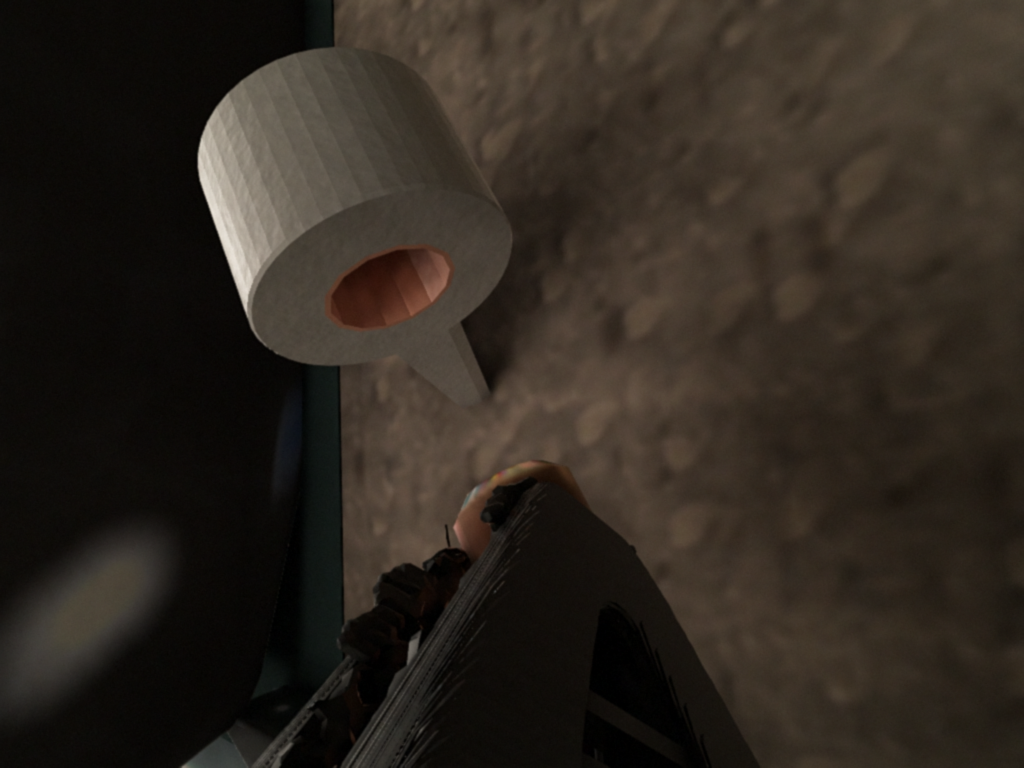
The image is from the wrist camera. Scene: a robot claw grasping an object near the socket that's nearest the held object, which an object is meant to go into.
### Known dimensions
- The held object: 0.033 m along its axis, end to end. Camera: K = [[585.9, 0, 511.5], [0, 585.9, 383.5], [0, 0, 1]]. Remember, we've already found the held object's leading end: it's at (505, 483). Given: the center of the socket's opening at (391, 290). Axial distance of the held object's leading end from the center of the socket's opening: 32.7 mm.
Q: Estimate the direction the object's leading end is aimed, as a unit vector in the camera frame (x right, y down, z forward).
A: [-0.43, -0.80, 0.42]

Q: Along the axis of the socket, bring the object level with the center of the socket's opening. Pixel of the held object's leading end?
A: (410, 282)

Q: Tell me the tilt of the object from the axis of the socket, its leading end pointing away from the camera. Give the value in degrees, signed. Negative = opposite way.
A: 4.8

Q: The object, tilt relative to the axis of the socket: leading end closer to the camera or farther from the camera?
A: farther
